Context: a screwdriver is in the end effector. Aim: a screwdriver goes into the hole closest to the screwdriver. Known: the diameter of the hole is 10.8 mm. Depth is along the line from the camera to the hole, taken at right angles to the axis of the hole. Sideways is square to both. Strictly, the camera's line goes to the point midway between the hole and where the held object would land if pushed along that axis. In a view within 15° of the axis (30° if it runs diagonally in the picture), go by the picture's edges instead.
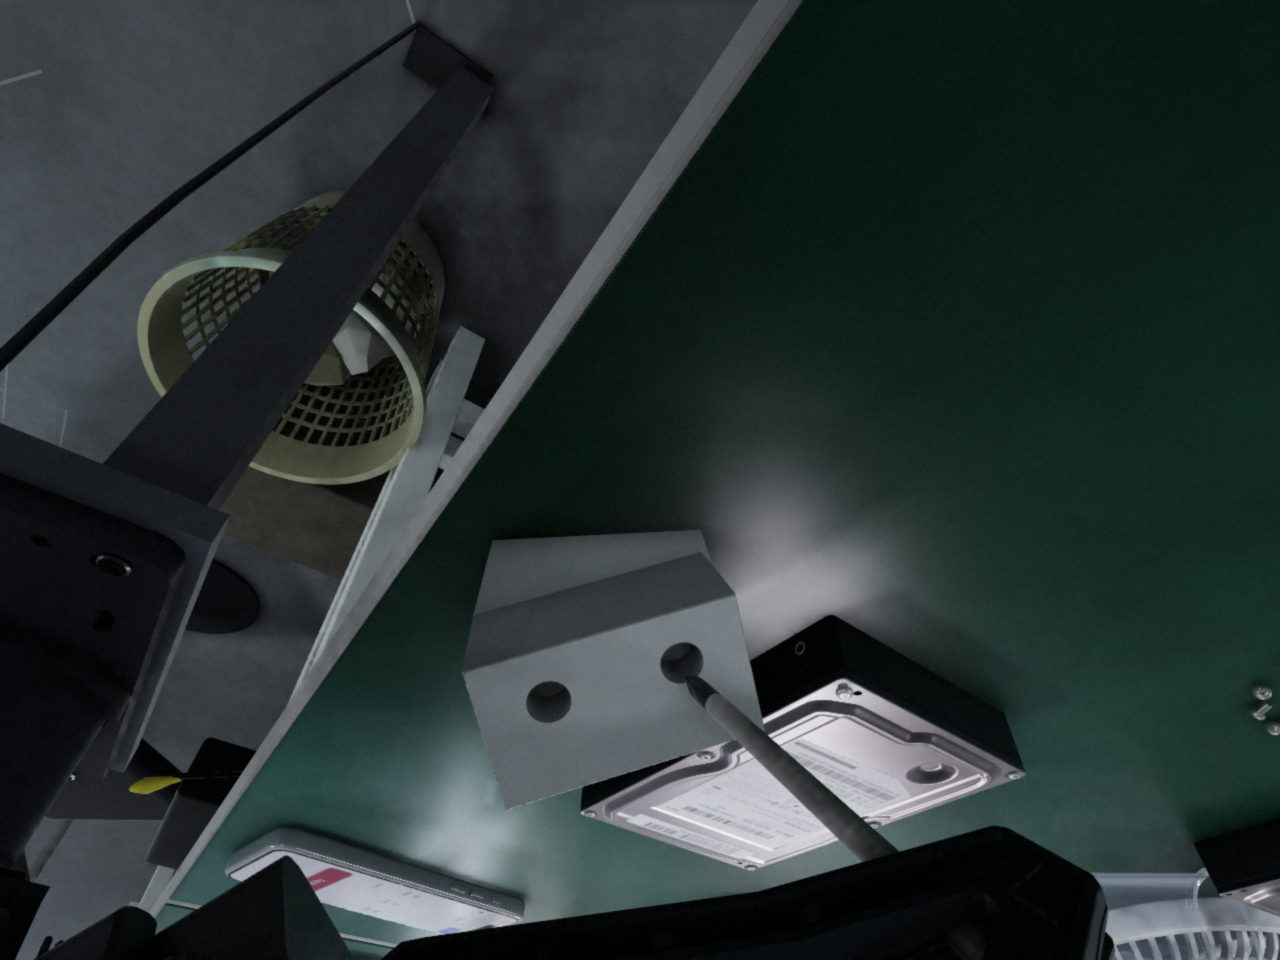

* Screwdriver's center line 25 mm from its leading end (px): (741, 727)
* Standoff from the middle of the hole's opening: 7 mm
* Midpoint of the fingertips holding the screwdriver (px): (1050, 895)
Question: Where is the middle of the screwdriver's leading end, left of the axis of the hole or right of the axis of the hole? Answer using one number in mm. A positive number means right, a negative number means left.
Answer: 0
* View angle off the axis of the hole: 28°
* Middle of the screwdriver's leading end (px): (687, 678)
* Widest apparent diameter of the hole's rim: 44 px
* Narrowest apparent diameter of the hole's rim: 40 px
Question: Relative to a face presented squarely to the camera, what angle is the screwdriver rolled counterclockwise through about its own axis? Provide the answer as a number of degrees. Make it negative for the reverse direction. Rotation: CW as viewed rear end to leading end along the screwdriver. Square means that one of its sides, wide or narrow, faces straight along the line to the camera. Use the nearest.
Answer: -31
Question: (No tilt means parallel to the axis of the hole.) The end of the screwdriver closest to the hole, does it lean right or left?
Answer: It leans left.
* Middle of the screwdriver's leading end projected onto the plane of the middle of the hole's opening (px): (681, 665)
